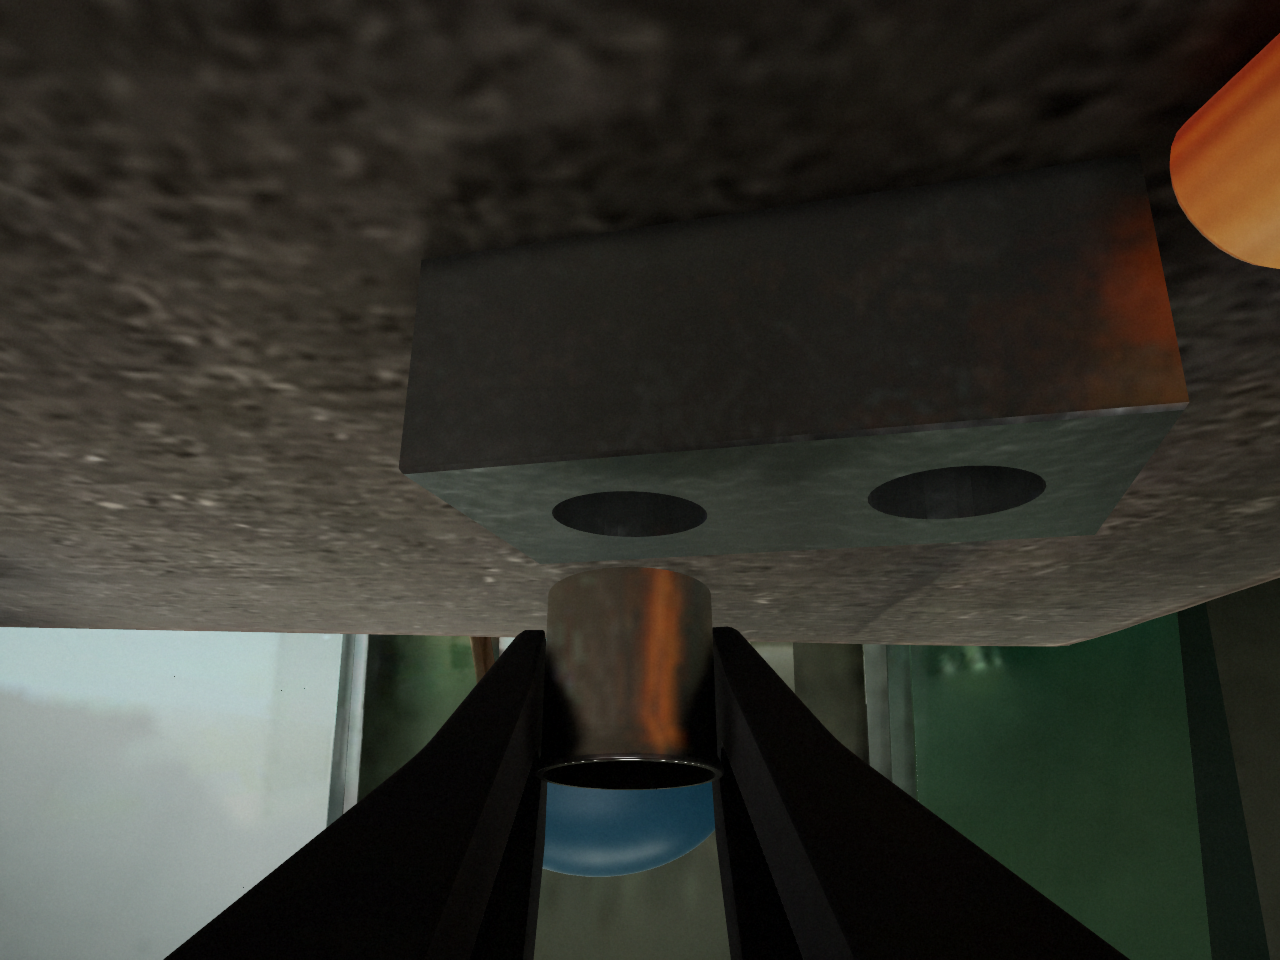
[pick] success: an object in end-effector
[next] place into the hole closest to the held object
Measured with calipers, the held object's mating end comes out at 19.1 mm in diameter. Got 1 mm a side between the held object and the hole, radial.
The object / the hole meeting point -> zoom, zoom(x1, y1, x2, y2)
zoom(280, 200, 920, 840)
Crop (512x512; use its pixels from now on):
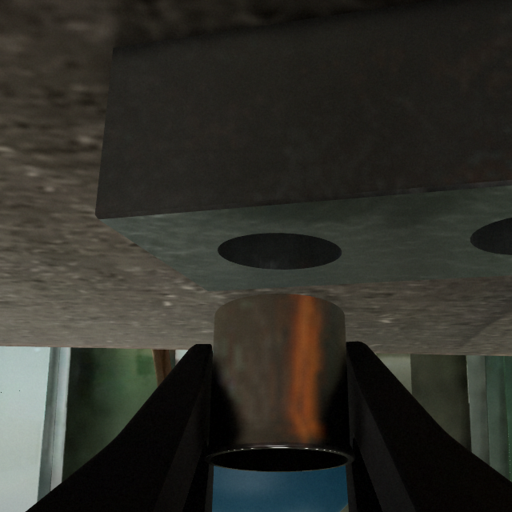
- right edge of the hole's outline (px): [341, 253]
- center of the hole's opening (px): [279, 252]
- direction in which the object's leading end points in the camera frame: [0.00, -0.89, 0.45]
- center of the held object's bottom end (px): [279, 316]

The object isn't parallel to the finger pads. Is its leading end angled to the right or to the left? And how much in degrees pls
right, 1 degree

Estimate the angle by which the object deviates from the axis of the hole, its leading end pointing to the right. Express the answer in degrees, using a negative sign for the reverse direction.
-1

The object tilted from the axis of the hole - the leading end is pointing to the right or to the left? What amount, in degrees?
left, 1 degree
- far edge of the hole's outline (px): [279, 269]
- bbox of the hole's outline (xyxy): [218, 232, 341, 269]

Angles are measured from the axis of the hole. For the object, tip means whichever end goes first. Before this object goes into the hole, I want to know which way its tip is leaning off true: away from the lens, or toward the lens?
Away from the lens
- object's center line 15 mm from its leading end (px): [279, 420]
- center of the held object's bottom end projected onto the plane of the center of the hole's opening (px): [281, 228]

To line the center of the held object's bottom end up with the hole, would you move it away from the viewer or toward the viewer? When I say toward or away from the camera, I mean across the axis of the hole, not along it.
away

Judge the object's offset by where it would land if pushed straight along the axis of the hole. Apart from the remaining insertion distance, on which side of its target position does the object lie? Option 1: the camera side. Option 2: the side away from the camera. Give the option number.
1
